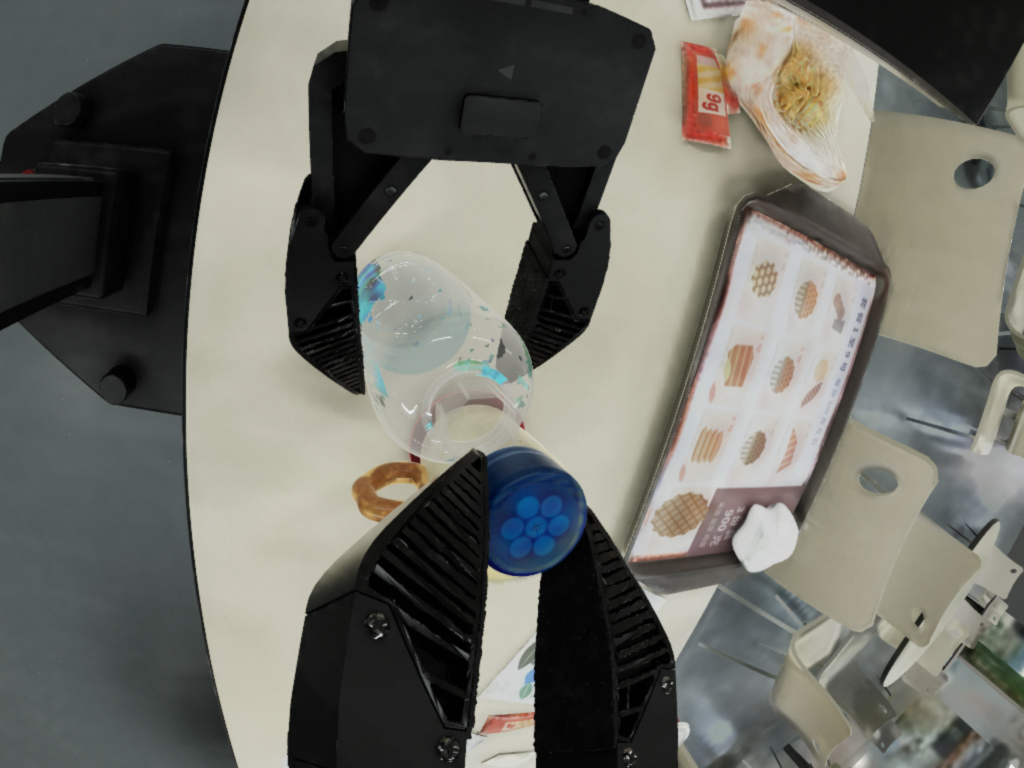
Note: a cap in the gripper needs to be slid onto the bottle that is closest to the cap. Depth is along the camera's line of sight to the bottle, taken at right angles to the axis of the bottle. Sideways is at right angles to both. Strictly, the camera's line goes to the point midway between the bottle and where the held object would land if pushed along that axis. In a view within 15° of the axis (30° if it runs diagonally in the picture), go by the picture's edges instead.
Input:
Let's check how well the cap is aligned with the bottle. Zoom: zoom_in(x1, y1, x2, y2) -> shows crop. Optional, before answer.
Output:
zoom_in(340, 290, 610, 560)
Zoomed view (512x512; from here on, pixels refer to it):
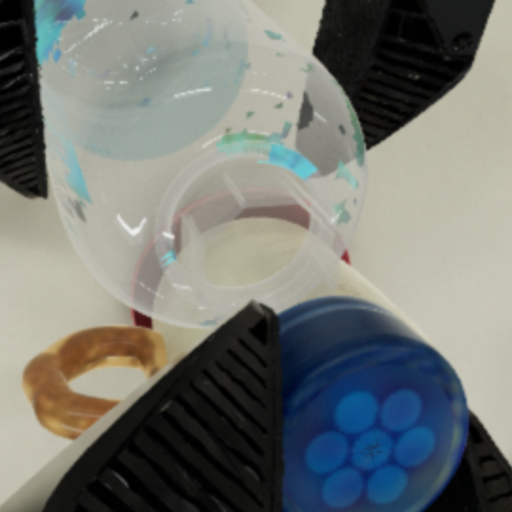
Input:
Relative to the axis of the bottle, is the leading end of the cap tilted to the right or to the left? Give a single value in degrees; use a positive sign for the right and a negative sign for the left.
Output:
-6.5
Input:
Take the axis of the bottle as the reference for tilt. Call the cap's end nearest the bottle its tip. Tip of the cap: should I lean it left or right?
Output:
Right.
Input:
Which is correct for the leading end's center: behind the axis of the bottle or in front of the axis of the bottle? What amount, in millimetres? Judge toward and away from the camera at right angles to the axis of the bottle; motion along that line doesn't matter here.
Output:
8.1 mm behind
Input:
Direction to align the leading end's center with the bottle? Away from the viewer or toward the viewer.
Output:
toward
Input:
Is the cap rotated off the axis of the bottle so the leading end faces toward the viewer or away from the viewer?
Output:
away
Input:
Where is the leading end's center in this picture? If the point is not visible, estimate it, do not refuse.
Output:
[323, 397]
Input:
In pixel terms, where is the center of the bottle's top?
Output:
[270, 267]
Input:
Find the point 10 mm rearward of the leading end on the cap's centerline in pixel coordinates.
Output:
[351, 427]
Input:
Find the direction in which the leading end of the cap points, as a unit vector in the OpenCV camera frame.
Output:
[-0.38, -0.22, 0.90]
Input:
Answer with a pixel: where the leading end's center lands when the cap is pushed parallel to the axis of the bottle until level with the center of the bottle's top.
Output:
[273, 314]
